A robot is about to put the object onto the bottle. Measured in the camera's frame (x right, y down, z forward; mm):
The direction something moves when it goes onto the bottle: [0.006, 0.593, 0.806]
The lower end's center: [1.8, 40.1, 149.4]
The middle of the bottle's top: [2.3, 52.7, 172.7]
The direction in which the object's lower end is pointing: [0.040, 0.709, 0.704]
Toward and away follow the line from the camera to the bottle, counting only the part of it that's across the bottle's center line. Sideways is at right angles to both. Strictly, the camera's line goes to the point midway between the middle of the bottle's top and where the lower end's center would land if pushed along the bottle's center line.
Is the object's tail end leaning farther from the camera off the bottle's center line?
Yes
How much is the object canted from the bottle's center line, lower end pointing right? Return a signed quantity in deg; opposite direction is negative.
2.1
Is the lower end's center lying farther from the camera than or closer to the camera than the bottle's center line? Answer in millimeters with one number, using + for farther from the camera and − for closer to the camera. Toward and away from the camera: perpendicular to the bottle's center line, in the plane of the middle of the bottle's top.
-4
